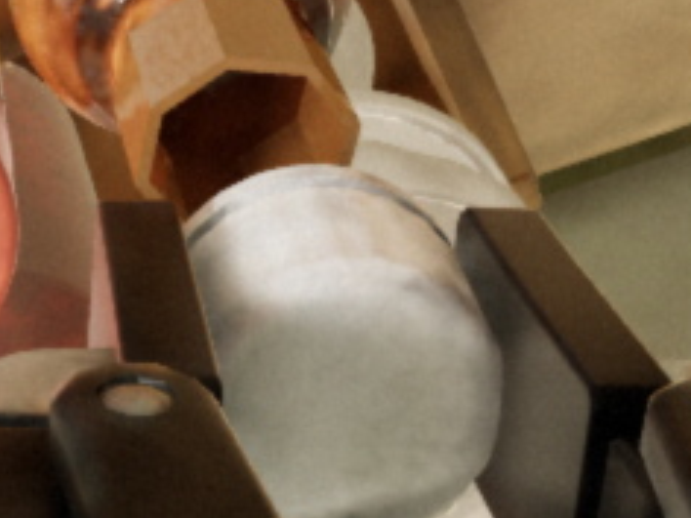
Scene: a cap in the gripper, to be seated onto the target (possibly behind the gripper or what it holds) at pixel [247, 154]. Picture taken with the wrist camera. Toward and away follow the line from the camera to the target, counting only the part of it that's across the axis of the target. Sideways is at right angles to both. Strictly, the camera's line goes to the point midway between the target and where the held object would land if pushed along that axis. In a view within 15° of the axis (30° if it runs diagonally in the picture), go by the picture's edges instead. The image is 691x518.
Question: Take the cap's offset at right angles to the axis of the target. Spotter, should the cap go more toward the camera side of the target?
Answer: Yes
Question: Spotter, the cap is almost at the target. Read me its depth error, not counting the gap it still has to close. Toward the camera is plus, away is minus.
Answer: -3.6 mm
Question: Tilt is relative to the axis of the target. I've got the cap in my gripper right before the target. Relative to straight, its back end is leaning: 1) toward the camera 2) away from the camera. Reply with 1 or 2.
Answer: 1
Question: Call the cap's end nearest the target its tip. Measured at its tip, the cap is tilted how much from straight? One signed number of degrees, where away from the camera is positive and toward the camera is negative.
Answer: +11.8°
